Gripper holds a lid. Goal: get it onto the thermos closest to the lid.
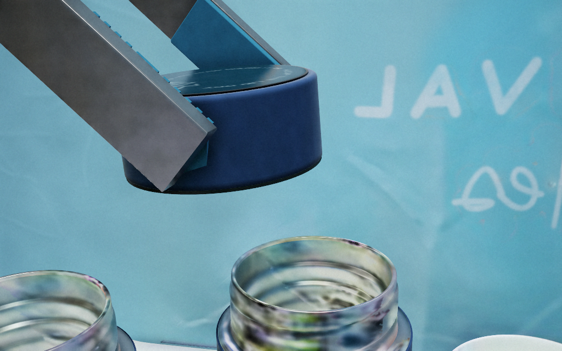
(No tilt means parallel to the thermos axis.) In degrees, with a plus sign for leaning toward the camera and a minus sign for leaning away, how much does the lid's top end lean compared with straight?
-3°

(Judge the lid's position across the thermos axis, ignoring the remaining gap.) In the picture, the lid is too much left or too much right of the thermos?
Too much left

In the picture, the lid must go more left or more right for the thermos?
More right

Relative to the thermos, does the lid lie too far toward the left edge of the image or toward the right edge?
It lies too far toward the left edge.

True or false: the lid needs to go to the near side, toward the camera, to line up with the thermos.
True

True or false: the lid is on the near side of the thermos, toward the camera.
False

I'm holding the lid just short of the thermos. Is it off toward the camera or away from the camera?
It's off away from the camera.

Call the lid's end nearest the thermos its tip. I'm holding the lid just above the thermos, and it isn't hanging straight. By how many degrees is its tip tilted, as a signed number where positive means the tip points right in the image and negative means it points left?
4°

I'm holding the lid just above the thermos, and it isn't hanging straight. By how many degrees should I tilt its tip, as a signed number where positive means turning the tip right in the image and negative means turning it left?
-4°
